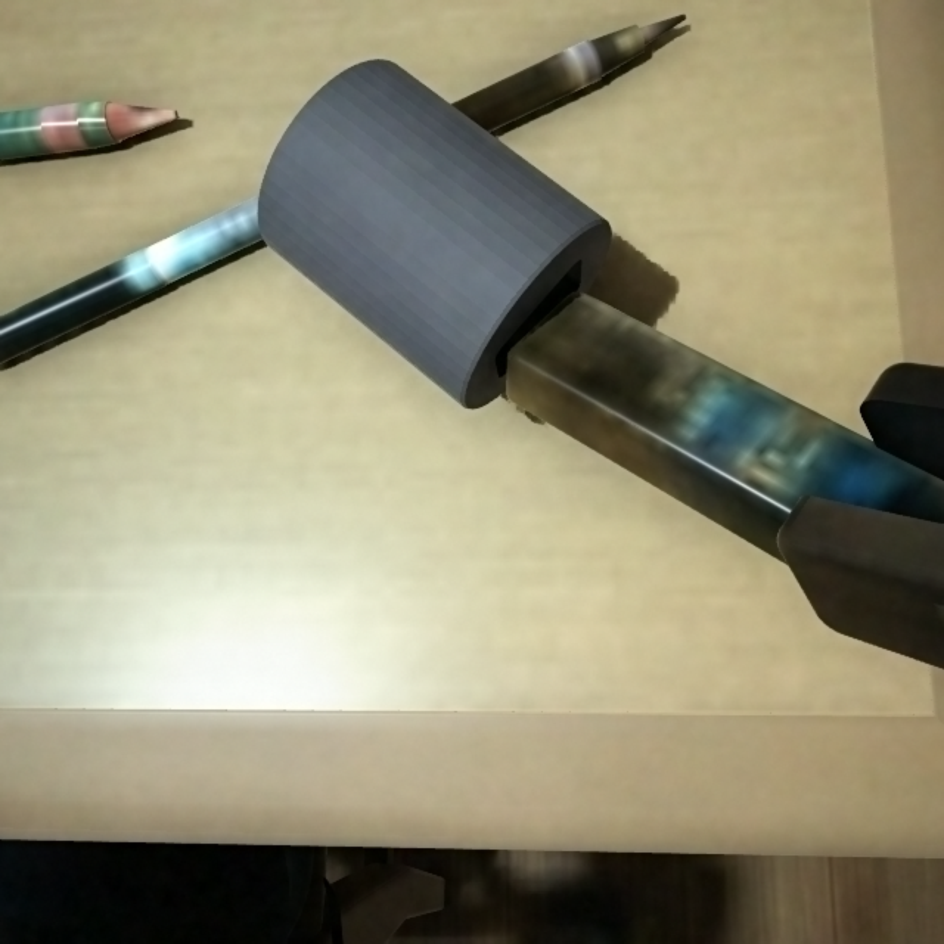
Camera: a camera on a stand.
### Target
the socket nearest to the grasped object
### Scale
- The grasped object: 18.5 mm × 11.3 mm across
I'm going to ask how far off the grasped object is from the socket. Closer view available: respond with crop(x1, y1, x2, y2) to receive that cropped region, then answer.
crop(360, 140, 940, 720)
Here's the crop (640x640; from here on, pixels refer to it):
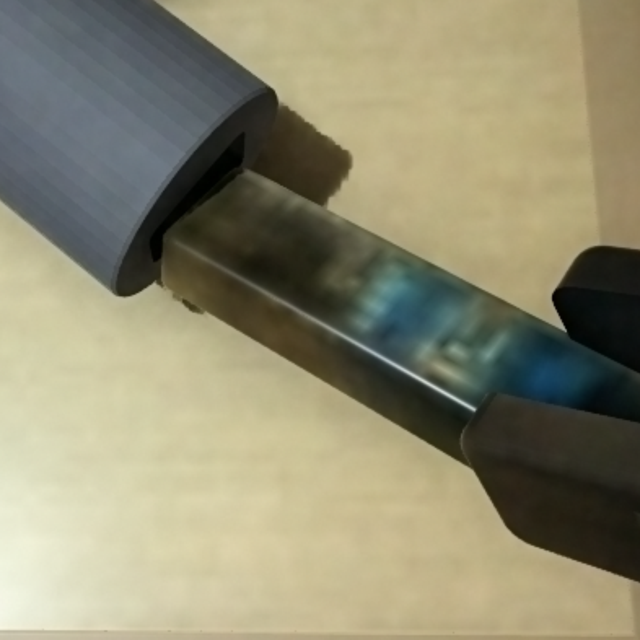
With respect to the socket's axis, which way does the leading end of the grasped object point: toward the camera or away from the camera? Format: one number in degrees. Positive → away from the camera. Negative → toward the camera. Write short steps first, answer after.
If it were straight, the grasped object would be seen about 77° from end-on
It's seen about 67° from end-on
Its rear end leans 77 - 67 = 10° toward the camera, so its leading end points away from the camera
=> 10
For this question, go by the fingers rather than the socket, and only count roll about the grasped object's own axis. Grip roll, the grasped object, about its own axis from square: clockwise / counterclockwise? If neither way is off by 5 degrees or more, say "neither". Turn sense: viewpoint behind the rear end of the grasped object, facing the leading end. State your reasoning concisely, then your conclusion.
Across its leading end, its midline runs from [156, 261] to [234, 186]
Square in the fingers, that would run from [157, 269] to [234, 177]
So it's rolled about 12° clockwise
=> clockwise
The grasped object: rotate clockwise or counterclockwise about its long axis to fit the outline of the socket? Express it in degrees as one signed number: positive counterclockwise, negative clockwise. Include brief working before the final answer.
Across its leading end, its midline runs from [156, 261] to [234, 186]
Matched to the socket, that would run from [159, 275] to [233, 171]
So it's rolled about 23° clockwise
=> 23
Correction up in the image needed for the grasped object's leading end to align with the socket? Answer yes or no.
yes
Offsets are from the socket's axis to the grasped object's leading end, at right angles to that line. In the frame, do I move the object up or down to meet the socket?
up
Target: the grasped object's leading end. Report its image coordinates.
[196, 222]
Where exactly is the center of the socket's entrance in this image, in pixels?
[198, 199]
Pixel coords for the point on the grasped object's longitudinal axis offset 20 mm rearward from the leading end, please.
[318, 290]
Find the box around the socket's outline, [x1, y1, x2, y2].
[148, 126, 245, 265]
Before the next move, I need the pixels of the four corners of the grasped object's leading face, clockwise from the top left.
[156, 232], [237, 157], [232, 214], [156, 287]
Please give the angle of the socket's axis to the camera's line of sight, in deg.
77
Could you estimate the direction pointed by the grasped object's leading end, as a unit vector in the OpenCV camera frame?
[-0.78, -0.50, 0.39]
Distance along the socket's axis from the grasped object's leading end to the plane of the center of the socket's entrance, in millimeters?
2.1 mm
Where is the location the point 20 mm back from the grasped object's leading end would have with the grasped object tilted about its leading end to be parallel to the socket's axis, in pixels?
[309, 311]
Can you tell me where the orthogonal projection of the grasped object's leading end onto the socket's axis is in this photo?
[209, 208]
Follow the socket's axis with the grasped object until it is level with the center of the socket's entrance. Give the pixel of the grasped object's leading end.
[185, 213]
